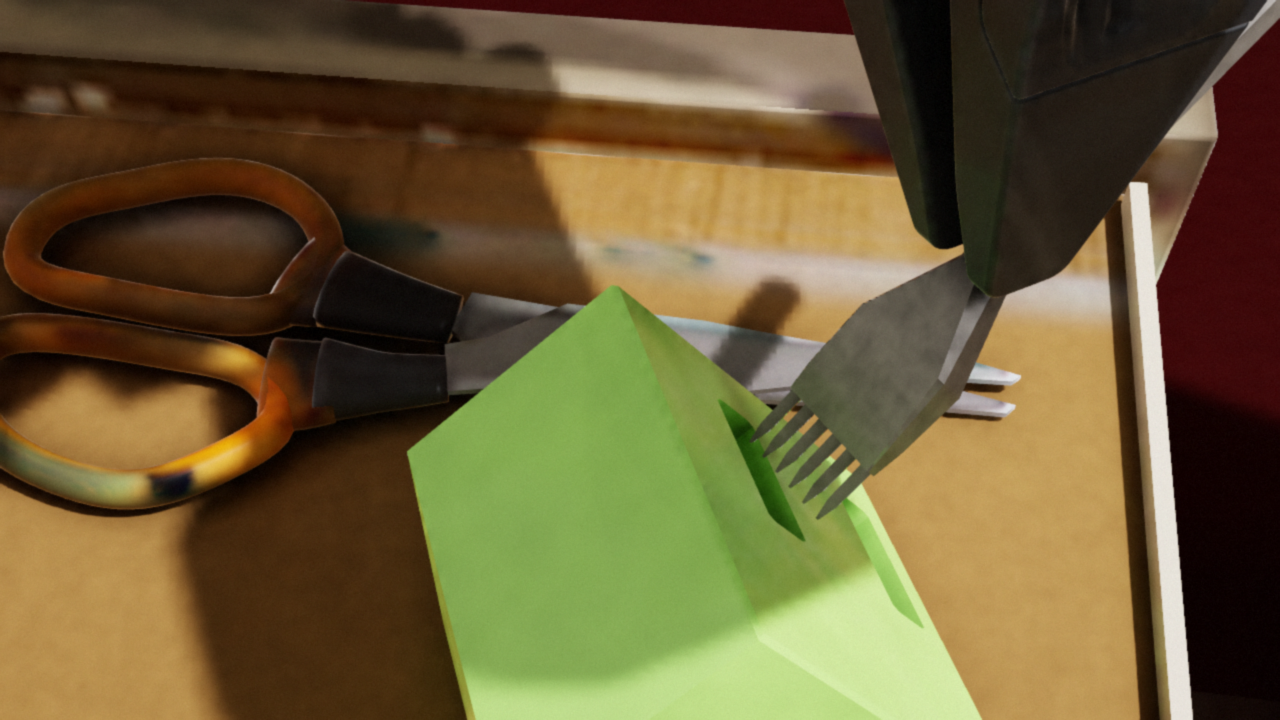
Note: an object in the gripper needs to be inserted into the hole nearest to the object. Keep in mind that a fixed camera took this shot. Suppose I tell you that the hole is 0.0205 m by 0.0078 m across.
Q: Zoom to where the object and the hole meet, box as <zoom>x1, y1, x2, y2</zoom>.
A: <zoom>620, 270, 1020, 670</zoom>
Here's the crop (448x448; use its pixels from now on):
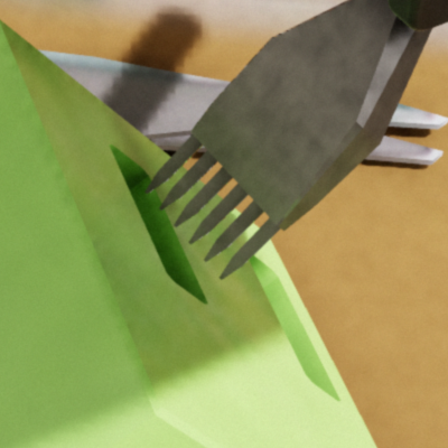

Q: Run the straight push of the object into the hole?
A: No. Swing the object's back end 9° toward the bottom of the picture and 8° to the near side, pivoting on its leading end. Twist it 6° clockwise, as seen from its back end. Shift the object 2.6 mm toward the top of the picture. Then slide it straight in.
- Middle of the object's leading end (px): (182, 234)
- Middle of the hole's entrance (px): (157, 222)
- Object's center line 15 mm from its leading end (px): (283, 131)
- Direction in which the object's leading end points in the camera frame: [-0.69, 0.72, 0.12]
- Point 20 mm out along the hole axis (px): (308, 108)
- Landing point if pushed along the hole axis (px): (170, 243)
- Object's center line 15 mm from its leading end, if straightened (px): (296, 149)
